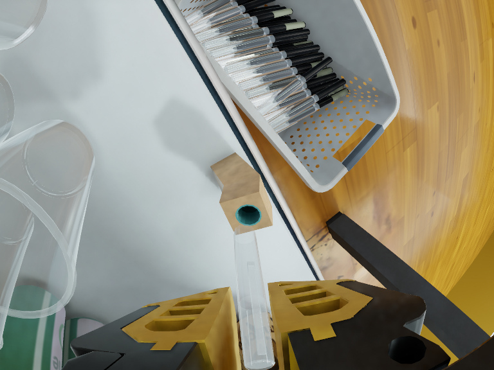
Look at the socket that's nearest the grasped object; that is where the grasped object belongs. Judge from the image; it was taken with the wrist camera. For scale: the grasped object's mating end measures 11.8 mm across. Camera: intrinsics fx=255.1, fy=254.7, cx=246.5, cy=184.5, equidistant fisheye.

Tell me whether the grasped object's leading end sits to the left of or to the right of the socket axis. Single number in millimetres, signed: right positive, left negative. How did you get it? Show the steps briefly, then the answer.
Leading end at (244, 231), socket at (248, 215)
Gap along the axis ≈ 9.7 mm
Pushed straight in, it lands at (245, 221)
Its miss has a component of 2.6 px left
Scale that way ≈ 1.8 px/mm
Offset = 2.6 / 1.8 = 1.4 mm
Answer: -1.4
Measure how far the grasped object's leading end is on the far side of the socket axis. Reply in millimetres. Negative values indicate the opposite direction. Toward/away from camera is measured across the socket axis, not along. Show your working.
Leading end at (244, 231), socket at (248, 215)
Gap along the axis ≈ 9.7 mm
Pushed straight in, it lands at (245, 221)
Its miss has a component of 6.0 px to the far side
Scale that way ≈ 1.46 px/mm
Offset = 6.0 / 1.46 = 4.1 mm
Answer: 4.1
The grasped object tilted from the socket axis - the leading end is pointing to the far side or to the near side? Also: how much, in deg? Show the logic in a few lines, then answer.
If it were straight, the grasped object would be seen about 39° from end-on
It's seen about 40° from end-on
Its rear end leans 40 - 39 = 1° to the far side, so its leading end points to the near side
Answer: 1° to the near side
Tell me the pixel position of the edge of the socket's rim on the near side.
(249, 205)
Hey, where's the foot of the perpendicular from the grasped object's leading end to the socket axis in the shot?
(247, 226)
